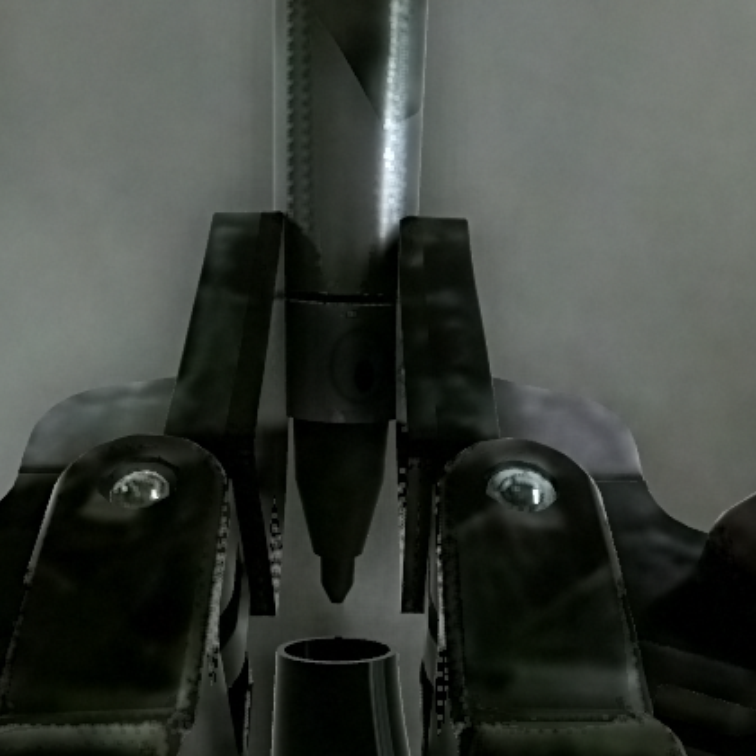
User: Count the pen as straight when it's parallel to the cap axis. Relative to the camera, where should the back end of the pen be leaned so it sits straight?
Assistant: Away from the camera

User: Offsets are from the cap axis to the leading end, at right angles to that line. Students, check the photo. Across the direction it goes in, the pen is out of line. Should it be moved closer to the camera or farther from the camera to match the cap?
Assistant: Farther
